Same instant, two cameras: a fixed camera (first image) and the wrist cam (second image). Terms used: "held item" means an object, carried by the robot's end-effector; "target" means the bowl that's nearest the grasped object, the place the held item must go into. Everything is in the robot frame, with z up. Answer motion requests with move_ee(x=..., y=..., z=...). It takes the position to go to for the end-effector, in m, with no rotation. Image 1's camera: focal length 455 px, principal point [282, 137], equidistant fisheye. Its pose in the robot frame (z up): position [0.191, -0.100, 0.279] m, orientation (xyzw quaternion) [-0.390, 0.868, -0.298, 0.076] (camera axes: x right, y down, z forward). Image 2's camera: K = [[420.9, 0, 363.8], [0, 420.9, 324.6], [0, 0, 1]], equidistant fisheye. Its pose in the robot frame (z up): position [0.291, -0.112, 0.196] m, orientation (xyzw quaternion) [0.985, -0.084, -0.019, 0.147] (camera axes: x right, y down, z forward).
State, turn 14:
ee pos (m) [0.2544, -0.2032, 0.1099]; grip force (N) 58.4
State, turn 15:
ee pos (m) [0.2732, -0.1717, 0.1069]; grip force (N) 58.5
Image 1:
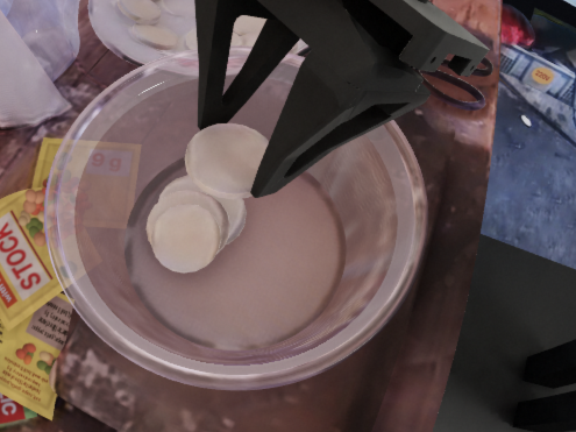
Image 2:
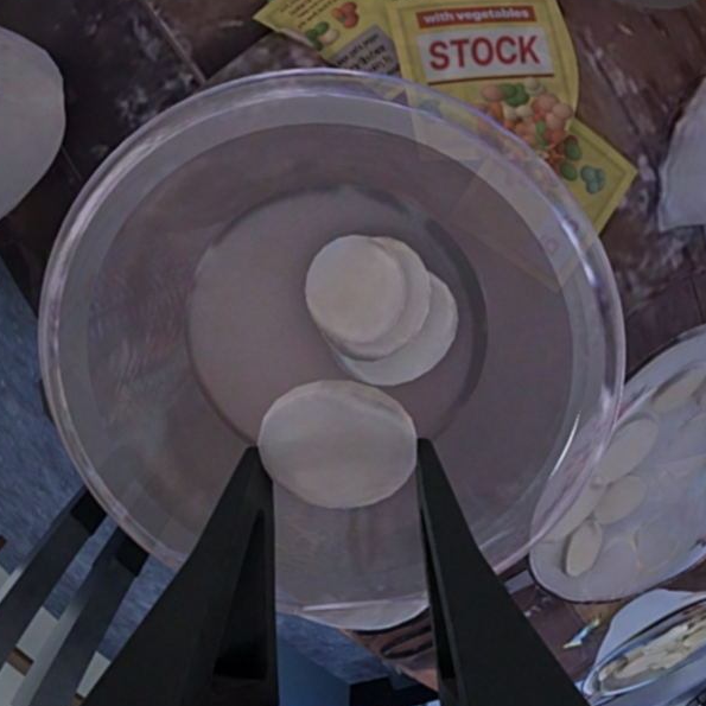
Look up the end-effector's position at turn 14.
[0.2544, -0.2032, 0.1099]
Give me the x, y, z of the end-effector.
[0.2732, -0.1717, 0.1069]
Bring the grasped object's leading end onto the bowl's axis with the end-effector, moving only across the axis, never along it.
move_ee(x=0.2660, y=-0.1694, z=0.1069)
